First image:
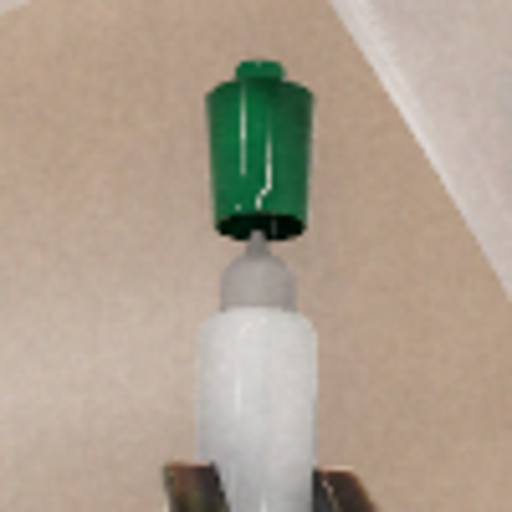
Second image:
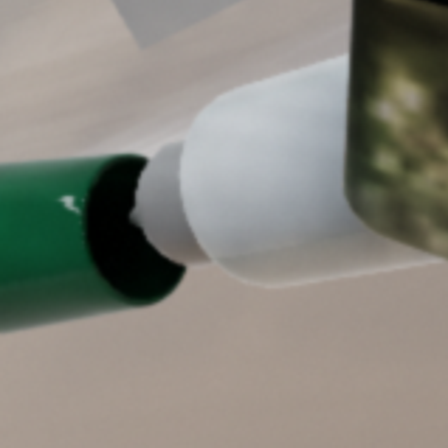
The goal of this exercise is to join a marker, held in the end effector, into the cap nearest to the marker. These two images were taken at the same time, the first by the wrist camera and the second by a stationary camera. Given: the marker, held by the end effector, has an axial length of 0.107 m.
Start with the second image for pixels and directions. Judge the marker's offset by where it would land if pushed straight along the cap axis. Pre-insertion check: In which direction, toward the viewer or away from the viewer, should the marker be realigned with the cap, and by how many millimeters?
Away from the viewer, 2 mm
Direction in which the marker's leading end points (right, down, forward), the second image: [-0.75, 0.10, 0.65]
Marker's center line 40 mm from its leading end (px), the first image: (255,490)
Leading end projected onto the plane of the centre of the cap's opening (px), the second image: (123,219)
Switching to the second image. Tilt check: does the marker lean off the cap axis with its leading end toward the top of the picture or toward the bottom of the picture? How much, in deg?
Down, 3.3°
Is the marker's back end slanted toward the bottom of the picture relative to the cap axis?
No
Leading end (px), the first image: (257,231)
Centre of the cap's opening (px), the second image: (139,229)
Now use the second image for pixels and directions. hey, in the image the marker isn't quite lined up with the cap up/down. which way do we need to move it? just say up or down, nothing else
down
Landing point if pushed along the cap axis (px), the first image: (257,222)
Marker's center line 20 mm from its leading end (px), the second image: (286,182)
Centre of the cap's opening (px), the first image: (260,227)
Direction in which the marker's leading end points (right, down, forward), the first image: [0.06, -0.97, 0.25]
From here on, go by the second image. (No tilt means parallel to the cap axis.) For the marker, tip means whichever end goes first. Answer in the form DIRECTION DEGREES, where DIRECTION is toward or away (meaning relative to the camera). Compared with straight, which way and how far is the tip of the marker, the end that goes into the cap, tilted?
away 2.7
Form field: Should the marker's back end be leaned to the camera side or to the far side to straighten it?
The back end should be leaned 2.7° to the far side.
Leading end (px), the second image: (133,217)
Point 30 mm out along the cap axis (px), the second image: (393,195)
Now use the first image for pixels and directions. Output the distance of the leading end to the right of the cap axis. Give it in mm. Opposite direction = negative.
0
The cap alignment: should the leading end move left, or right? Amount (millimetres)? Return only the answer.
0 mm
